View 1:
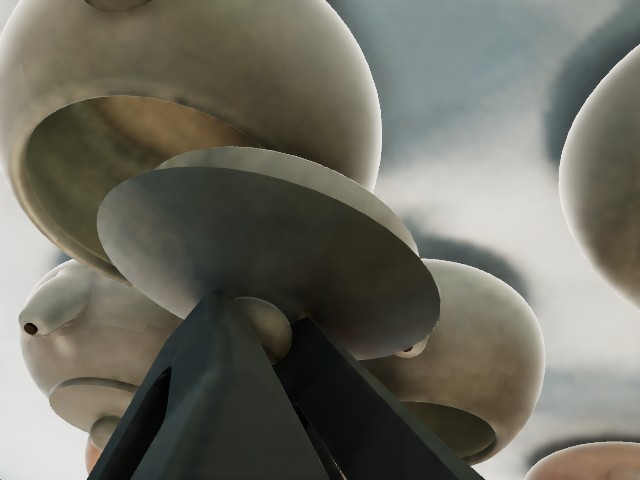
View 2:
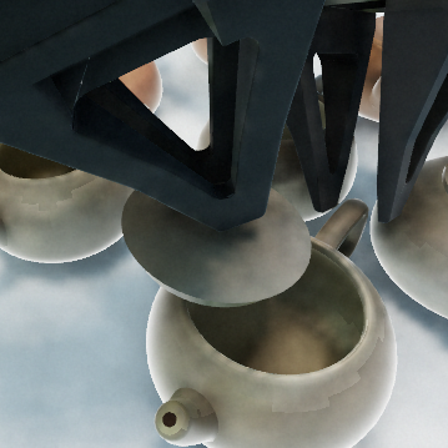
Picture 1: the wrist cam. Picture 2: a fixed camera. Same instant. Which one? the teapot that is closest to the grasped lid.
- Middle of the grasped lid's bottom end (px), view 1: (278, 245)
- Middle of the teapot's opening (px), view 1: (164, 213)
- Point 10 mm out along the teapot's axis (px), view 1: (147, 253)
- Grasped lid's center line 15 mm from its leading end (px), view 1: (254, 320)
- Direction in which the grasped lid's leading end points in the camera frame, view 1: [0.22, -0.81, 0.55]
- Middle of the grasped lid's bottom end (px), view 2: (212, 243)
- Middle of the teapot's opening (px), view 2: (273, 293)
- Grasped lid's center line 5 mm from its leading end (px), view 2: (215, 232)
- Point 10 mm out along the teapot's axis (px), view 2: (276, 273)
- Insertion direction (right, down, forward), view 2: [0.05, 0.71, 0.70]
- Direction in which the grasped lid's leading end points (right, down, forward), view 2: [-0.12, 0.72, 0.69]
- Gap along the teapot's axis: 7 mm
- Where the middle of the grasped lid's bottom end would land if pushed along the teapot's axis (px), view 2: (212, 257)
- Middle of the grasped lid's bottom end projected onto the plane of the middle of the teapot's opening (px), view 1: (284, 217)

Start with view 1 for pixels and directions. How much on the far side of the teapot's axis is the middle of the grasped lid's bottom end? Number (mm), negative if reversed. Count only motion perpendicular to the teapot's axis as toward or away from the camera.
-9

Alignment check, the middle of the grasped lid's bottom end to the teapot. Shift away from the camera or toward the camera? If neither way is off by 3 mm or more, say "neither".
Away

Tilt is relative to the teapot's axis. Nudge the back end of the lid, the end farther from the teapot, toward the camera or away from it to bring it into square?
Toward the camera

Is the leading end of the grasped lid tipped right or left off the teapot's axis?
Right

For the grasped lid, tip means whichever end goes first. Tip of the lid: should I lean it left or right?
Left.

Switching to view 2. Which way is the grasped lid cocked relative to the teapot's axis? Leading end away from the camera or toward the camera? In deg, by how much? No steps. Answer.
Toward, 2.6°

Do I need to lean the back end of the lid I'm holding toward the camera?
Yes.

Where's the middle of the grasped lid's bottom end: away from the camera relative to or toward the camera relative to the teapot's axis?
Away

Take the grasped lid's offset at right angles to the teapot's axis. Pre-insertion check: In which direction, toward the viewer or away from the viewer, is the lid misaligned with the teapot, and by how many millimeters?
Away from the viewer, 12 mm
